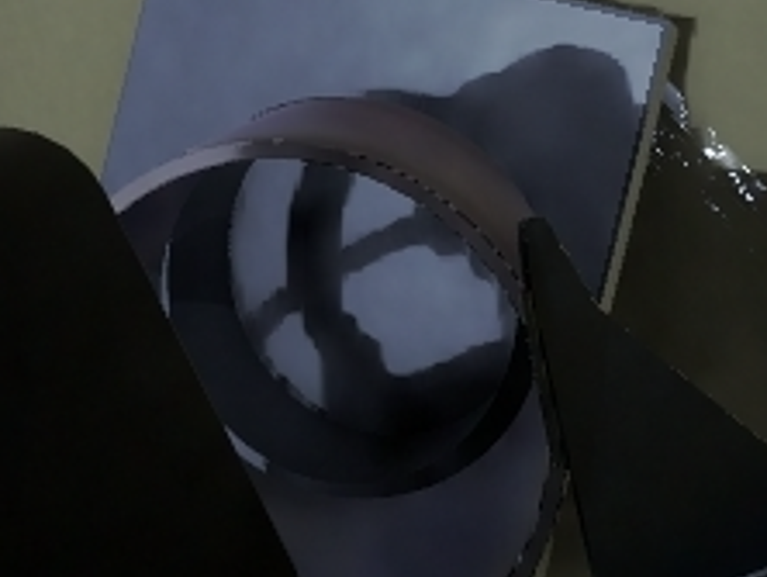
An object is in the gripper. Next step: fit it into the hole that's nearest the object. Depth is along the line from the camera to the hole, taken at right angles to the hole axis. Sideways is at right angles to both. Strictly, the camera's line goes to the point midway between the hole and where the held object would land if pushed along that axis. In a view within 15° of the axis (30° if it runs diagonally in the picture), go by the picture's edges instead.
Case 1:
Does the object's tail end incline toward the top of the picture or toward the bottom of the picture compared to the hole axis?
down
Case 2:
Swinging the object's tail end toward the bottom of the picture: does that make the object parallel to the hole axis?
no
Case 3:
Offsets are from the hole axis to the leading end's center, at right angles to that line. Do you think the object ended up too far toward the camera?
Yes
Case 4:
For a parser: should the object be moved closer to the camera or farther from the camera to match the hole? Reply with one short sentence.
It should be moved farther from the camera.
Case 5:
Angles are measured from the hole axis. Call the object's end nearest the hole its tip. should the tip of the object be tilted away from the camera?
no
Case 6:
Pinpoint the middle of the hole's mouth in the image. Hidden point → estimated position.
[330, 286]
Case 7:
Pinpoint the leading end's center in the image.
[347, 305]
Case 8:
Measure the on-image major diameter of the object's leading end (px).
424 px
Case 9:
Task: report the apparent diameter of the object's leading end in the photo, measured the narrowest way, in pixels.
398 px
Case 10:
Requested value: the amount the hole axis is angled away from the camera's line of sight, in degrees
25.9°
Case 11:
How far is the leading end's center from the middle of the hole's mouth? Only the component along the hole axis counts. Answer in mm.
18.2 mm
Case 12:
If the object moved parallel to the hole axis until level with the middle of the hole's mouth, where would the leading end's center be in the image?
[379, 285]
